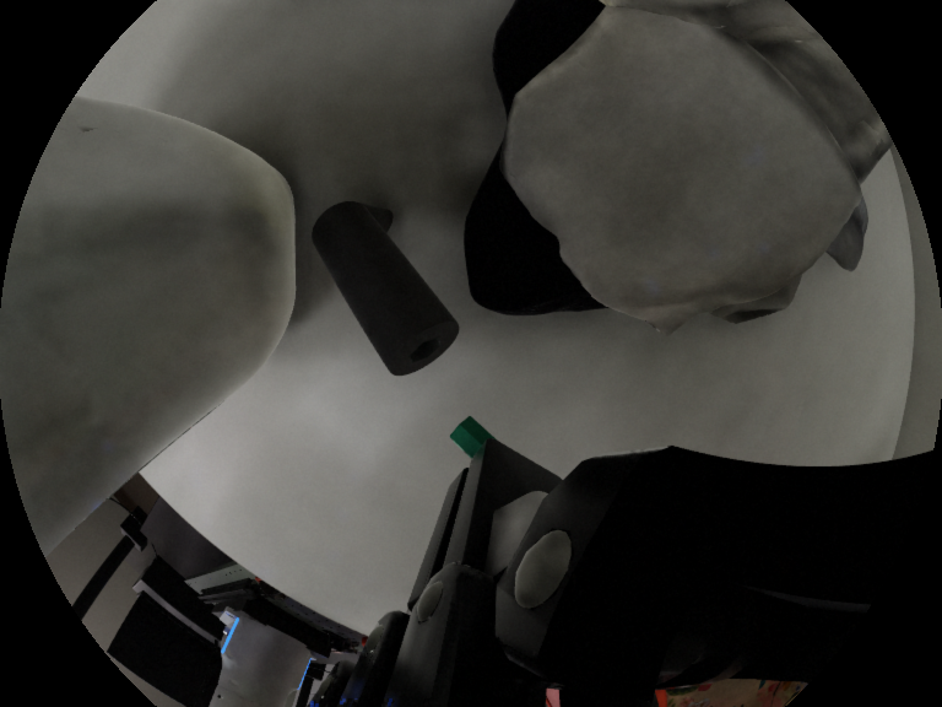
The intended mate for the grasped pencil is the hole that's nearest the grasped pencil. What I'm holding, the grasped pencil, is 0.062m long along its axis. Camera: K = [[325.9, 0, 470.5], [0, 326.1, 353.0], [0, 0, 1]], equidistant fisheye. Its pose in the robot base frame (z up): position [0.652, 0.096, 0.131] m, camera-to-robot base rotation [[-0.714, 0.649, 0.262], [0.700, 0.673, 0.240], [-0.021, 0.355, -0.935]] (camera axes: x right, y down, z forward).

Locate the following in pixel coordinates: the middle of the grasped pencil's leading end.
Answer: [459, 427]
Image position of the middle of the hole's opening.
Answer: [425, 350]
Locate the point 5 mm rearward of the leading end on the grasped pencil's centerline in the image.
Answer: [474, 440]
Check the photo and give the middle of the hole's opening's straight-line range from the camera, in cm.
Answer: 7.7 cm
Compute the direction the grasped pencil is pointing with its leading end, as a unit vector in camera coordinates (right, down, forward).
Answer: [-0.73, -0.63, 0.29]
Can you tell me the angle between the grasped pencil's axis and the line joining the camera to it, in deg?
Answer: 81°
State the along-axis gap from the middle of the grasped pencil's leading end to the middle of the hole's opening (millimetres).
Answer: 18.1 mm
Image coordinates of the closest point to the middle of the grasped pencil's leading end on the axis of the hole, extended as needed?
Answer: [470, 412]
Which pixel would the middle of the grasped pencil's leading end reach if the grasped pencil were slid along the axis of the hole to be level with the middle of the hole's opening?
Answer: [419, 371]
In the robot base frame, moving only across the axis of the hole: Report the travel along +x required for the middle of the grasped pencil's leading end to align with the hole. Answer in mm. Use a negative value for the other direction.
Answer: -7.8
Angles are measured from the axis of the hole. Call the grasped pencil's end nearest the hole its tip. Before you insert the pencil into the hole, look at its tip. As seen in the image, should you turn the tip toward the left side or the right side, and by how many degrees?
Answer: The right side, 11 degrees
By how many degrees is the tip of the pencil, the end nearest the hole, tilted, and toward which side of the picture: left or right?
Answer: 11° to the left
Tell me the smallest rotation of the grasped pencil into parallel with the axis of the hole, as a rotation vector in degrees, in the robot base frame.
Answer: [2, 6, -9]
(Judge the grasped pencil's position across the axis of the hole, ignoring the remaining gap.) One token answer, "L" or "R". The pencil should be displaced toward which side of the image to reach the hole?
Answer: R
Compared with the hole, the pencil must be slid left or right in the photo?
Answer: Right
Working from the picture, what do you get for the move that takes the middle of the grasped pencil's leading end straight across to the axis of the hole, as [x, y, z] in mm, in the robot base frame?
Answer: [-7.8, -3.7, 6.2]
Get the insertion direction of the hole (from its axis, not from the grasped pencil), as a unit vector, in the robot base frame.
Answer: [0.00, -0.86, -0.52]
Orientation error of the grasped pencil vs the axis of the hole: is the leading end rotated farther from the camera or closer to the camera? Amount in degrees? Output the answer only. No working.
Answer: farther, 2°
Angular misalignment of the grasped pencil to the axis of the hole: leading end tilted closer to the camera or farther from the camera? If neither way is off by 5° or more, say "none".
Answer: none
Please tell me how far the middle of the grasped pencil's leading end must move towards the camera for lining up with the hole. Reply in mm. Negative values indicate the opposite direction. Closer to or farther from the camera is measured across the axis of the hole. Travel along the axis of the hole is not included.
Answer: 9.8
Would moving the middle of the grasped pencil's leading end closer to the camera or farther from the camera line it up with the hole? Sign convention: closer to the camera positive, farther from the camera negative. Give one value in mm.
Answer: 9.8
